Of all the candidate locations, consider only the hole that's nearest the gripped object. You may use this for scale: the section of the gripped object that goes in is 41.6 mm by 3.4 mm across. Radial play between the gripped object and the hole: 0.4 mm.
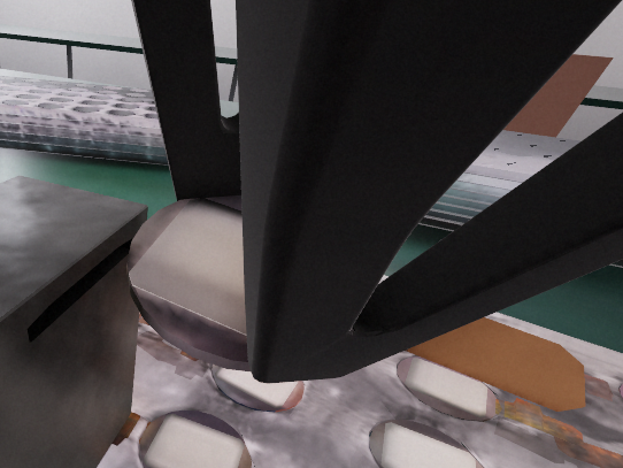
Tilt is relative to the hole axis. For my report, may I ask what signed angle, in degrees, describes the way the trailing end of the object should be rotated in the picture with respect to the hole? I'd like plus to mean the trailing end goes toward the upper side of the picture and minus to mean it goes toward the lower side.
+3.7°
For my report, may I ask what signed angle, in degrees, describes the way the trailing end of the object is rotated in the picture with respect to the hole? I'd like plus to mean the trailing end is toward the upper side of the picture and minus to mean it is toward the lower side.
-3.7°
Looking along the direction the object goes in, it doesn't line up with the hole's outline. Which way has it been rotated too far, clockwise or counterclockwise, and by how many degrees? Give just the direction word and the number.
counterclockwise 14.2
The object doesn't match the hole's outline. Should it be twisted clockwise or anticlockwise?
clockwise
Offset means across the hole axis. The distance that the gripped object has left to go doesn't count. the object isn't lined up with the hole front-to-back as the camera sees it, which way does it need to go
back, away from the camera
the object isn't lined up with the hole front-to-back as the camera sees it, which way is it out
forward, toward the camera
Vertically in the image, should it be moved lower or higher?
Lower
